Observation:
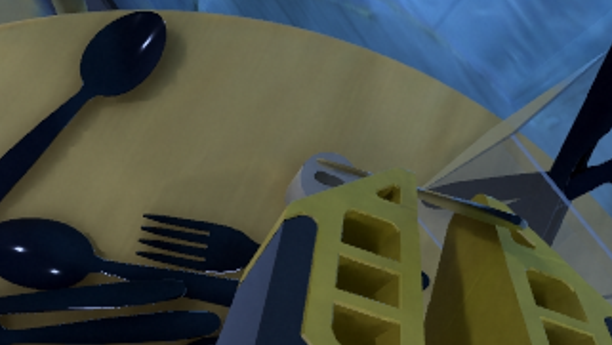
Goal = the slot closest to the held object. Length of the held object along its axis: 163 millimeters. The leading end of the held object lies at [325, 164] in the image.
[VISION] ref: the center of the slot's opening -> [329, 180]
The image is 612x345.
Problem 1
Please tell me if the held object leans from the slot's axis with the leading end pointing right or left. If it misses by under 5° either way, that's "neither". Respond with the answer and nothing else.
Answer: neither

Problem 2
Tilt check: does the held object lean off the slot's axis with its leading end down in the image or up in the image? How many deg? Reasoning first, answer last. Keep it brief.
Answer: Leading end at [325, 164]
50 mm back along its center line: [355, 174]
If it were straight, that would be at [363, 118]
The difference has a component of 52.3 px down in the image
At about 2.83 px/mm, that's 52.3 / 2.83 = 18.5 mm
Its back end leans asin(18.5 / 50) = 22° that way, so its leading end points up in the image
Answer: up, 22°

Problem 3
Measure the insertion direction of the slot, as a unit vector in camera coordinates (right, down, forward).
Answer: [-0.22, 0.23, 0.95]

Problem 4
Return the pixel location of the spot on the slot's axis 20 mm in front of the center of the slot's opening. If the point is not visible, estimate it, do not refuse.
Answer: [342, 166]

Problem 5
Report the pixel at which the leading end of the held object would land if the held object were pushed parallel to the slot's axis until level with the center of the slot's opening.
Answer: [314, 177]
